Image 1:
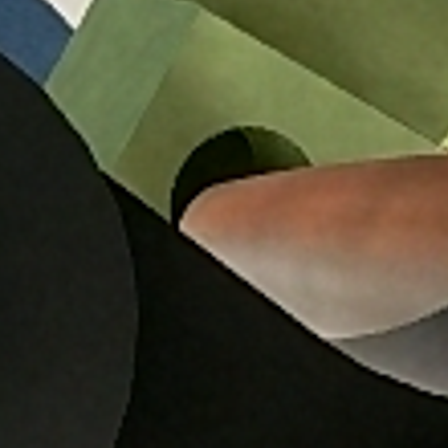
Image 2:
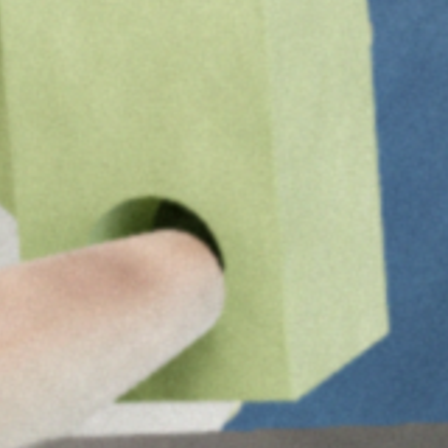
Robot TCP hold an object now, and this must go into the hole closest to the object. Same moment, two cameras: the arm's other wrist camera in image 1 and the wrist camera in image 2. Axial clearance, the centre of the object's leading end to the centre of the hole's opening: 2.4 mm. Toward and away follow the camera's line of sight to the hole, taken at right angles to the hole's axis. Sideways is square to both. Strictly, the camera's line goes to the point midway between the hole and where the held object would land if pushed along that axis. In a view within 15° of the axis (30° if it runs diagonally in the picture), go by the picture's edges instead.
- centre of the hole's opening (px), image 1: (246, 204)
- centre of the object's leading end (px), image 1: (227, 240)
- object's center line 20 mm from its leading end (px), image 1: (315, 252)
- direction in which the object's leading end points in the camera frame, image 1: [-0.33, 0.05, 0.94]
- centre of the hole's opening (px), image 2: (152, 270)
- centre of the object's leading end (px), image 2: (180, 282)
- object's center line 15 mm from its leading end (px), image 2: (98, 320)
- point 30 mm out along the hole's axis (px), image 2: (15, 334)
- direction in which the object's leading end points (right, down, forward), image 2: [0.41, -0.19, 0.89]
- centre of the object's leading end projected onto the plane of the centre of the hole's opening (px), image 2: (189, 278)
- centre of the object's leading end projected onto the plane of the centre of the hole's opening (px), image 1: (219, 236)
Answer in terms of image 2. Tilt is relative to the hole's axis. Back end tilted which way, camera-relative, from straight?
Away from the camera.
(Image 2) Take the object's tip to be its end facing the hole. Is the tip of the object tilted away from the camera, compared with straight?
No
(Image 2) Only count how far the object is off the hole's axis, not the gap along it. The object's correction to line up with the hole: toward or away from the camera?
Away
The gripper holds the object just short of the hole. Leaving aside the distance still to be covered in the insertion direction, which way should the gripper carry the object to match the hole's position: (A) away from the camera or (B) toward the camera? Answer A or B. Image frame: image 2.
A
